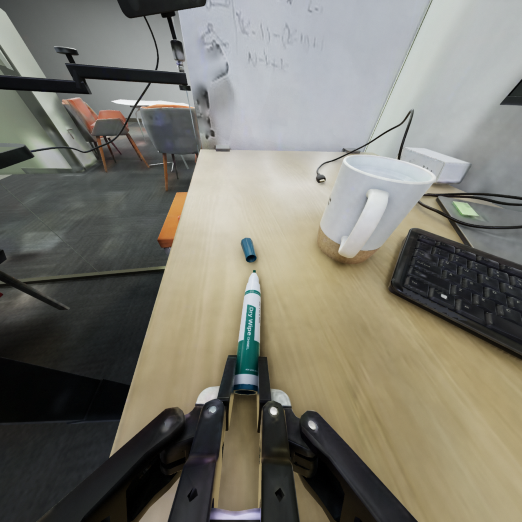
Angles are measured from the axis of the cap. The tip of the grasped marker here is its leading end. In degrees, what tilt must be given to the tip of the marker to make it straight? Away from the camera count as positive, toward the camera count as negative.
-7°

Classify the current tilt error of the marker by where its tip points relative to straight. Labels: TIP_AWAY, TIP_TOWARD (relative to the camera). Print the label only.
TIP_AWAY

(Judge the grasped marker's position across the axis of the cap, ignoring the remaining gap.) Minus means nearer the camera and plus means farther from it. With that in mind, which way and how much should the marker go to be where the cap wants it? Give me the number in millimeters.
-3.7 mm

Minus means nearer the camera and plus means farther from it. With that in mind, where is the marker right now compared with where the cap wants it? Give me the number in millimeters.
+3.7 mm

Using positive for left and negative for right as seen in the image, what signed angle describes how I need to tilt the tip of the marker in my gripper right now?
14°
